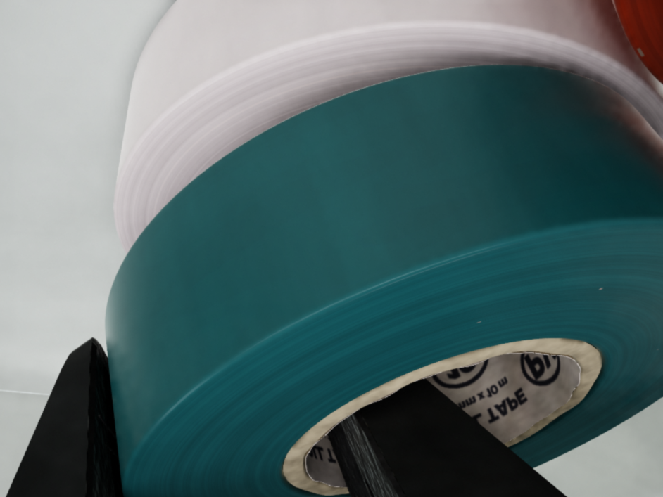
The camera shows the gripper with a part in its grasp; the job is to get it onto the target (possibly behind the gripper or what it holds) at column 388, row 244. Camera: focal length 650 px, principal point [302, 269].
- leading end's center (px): [387, 294]
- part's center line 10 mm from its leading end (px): [415, 361]
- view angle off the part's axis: 60°
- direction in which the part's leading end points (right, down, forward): [-0.26, -0.78, 0.56]
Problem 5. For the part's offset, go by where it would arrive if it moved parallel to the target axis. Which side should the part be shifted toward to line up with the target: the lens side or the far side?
the far side
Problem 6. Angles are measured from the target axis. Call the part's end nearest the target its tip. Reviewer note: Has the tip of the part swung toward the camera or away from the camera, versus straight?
The tip has swung 3° away from the camera.
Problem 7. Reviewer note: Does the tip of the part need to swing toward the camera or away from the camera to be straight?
The tip needs to swing 3° toward the camera.
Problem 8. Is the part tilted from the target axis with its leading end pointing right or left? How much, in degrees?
15° left
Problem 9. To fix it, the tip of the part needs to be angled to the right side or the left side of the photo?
It needs to be angled to the right side.
